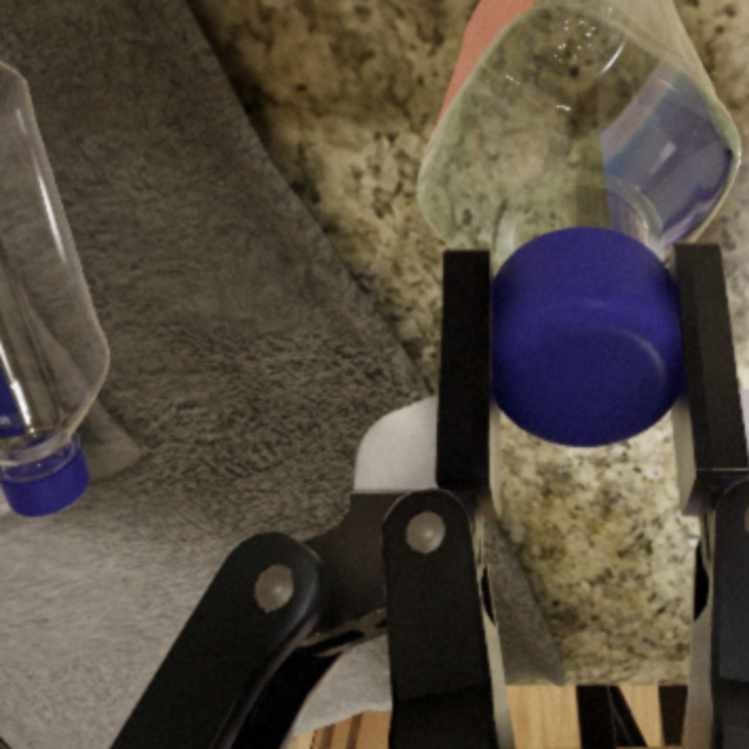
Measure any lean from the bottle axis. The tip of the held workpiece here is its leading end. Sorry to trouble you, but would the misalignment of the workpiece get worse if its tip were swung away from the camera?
No

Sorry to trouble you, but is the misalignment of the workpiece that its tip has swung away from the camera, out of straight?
No
